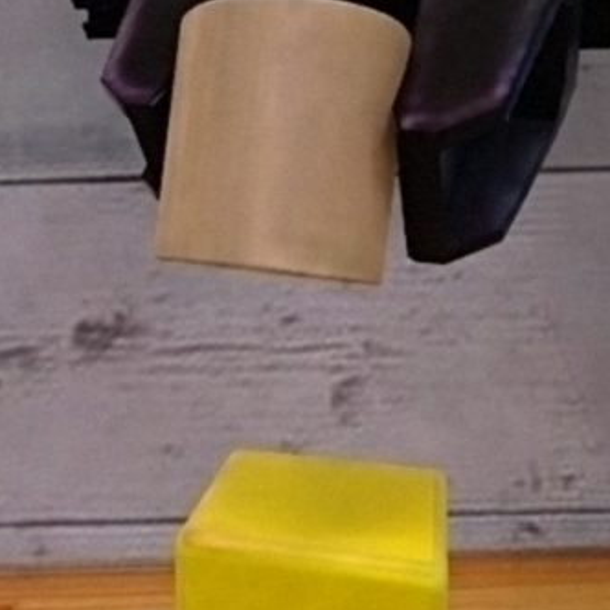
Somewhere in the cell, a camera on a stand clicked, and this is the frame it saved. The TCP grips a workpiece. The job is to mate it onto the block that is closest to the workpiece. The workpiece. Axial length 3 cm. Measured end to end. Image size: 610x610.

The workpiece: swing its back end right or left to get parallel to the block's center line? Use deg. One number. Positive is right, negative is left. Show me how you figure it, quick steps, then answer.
Leading end at (265, 272)
20 mm back along its center line: (284, 112)
If it were straight, that would be at (264, 108)
The difference has a component of 19.3 px right
At about 8.26 px/mm, that's 19.3 / 8.26 = 2.3 mm
Its back end leans asin(2.3 / 20) = 7° that way, so its leading end points left
Answer: -7
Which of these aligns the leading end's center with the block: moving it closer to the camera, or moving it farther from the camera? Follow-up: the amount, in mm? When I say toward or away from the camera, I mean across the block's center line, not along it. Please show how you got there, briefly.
Leading end at (265, 272), block at (320, 497)
Gap along the axis ≈ 28.4 mm
Pushed straight on, it lands at (266, 488)
Its miss has a component of 7.2 px farther from the camera
Scale that way ≈ 3.42 px/mm
Offset = 7.2 / 3.42 = 2.1 mm
Answer: Closer, 2.1 mm
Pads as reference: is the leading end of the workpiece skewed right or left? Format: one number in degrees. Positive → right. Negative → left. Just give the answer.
0
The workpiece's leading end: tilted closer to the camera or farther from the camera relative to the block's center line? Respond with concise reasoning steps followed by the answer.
If it were straight, the workpiece would be seen about 80° from end-on
It's seen about 91° from end-on
Its back end leans 91 - 80 = 11° farther from the camera, so its leading end points closer to the camera
Answer: Closer
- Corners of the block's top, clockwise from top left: (232, 444), (446, 466), (448, 574), (171, 535)
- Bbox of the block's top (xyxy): [171, 444, 448, 574]
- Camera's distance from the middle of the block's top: 10.7 cm
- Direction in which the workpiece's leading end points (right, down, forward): [-0.12, 0.99, -0.01]
